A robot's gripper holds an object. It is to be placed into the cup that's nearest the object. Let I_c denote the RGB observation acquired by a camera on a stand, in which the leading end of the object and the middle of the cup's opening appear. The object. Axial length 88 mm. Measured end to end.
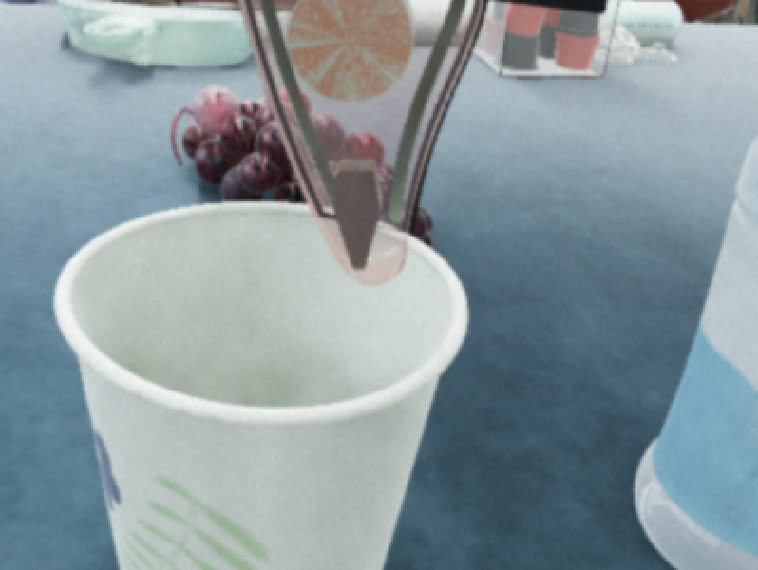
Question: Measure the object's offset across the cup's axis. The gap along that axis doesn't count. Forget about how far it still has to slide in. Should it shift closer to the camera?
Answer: No

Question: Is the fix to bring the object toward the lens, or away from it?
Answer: Away from the lens, 4 mm.

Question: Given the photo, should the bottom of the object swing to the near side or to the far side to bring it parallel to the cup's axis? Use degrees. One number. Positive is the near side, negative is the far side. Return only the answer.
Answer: 0

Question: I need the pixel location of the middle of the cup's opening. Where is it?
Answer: (272, 284)

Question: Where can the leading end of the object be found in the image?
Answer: (373, 273)

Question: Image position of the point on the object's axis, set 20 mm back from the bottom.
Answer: (374, 167)

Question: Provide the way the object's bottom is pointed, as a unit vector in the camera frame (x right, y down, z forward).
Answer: [0.03, 0.90, 0.44]

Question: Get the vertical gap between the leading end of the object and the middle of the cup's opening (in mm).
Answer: 6

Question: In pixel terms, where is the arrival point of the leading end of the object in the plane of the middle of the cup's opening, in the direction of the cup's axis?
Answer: (369, 304)

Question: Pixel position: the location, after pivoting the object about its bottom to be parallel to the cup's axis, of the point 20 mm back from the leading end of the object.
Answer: (386, 168)

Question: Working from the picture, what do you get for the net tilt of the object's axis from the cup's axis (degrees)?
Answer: 6
